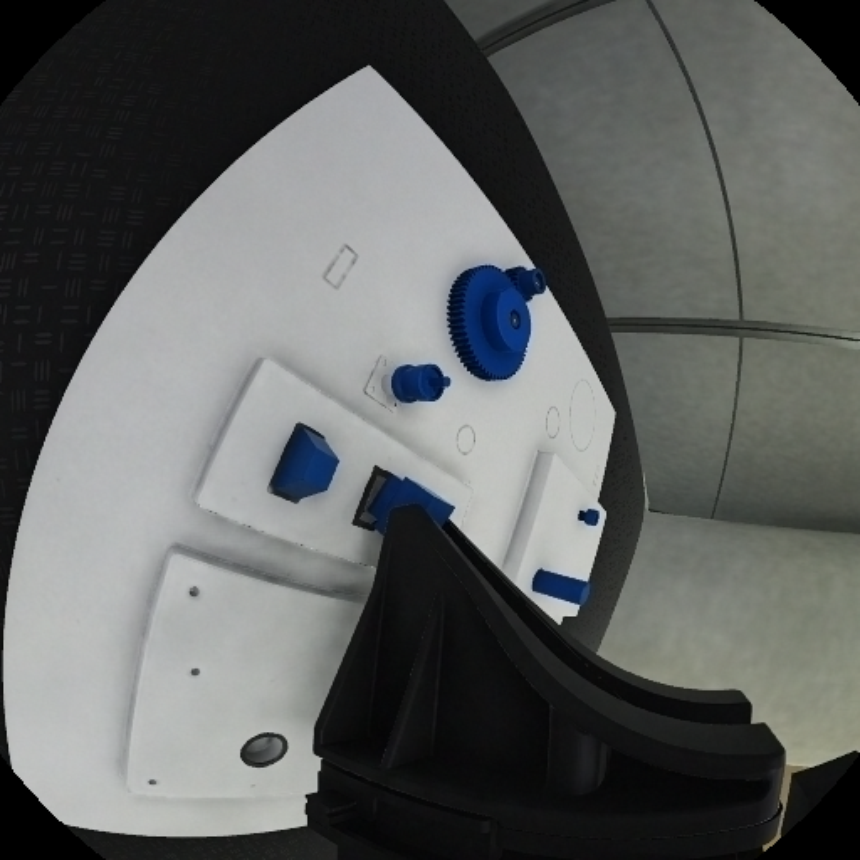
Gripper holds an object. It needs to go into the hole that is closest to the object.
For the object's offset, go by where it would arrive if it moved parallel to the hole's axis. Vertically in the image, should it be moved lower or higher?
Lower
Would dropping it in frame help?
Yes
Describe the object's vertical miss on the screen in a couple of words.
Too far up
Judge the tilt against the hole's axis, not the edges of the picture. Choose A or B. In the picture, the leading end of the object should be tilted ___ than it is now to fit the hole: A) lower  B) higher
A
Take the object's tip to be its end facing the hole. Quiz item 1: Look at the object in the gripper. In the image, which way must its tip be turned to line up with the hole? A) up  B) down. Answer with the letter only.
B
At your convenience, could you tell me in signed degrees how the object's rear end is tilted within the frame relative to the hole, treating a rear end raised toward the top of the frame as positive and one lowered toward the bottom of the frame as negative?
-16°
